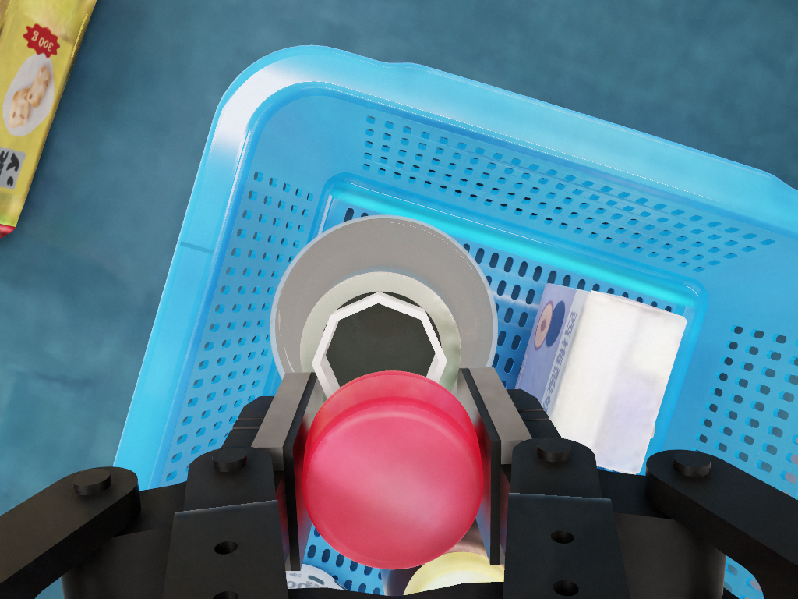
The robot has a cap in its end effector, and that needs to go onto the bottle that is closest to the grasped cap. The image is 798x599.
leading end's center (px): [392, 453]
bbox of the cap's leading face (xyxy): [306, 370, 477, 533]
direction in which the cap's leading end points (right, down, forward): [-0.02, -0.17, 0.99]
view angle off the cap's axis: 21 degrees
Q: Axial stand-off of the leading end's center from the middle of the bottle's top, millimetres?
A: Unclear when looking along the axis: probably 0 to 12 mm. A side view would help.
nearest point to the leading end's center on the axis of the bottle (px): [378, 368]
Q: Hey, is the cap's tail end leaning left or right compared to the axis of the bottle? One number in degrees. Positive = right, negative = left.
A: +1
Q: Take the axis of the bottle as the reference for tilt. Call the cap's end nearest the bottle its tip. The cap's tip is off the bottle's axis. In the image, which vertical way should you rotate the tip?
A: Down
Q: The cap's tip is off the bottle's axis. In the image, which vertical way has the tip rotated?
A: Up
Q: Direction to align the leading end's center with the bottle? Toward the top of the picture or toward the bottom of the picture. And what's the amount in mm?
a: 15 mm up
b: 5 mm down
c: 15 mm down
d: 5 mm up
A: a
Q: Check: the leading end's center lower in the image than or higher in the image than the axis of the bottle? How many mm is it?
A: lower, 15 mm
